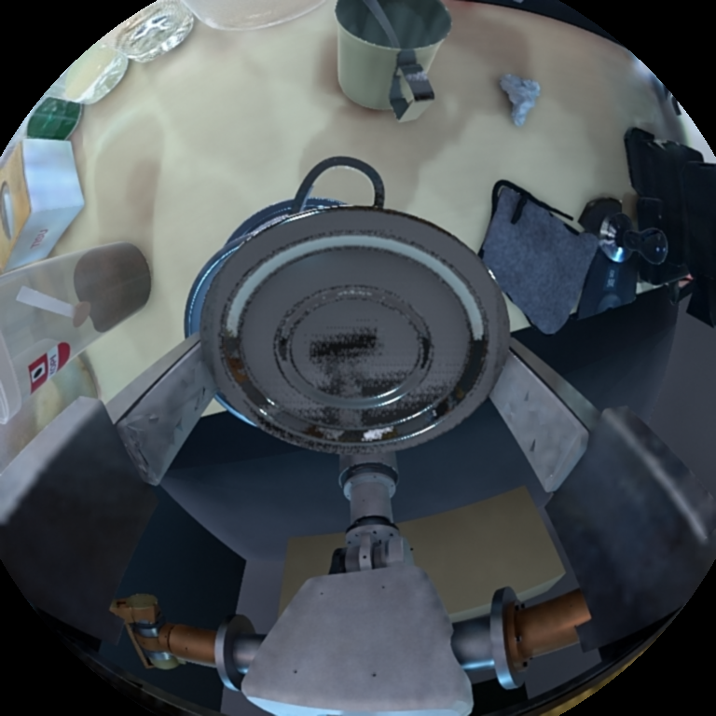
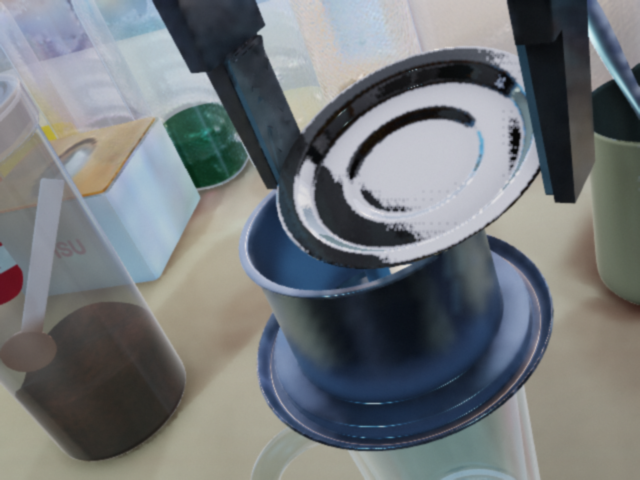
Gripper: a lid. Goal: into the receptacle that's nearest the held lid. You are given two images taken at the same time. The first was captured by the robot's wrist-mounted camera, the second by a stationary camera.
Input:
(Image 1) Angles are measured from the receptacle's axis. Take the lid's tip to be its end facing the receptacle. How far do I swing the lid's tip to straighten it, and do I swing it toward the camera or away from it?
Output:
13°, away from the camera

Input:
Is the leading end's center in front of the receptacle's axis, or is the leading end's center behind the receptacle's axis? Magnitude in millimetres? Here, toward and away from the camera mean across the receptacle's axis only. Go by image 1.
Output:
In front, 9.8 mm

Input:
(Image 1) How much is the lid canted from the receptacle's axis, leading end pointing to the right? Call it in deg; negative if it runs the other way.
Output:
-2

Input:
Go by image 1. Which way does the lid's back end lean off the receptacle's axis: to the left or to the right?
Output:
Right
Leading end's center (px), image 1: (354, 353)
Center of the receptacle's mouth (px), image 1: (285, 348)
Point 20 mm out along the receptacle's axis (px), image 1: (268, 384)
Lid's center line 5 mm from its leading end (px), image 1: (353, 367)
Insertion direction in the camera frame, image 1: [-0.02, -0.46, 0.89]
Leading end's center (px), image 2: (415, 166)
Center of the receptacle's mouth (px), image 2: (354, 209)
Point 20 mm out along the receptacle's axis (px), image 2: (332, 149)
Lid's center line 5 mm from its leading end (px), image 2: (408, 153)
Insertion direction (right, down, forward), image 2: [0.32, 0.76, 0.56]
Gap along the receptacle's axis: 12.2 mm
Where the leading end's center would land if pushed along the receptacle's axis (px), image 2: (426, 204)
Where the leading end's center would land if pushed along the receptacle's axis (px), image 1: (354, 334)
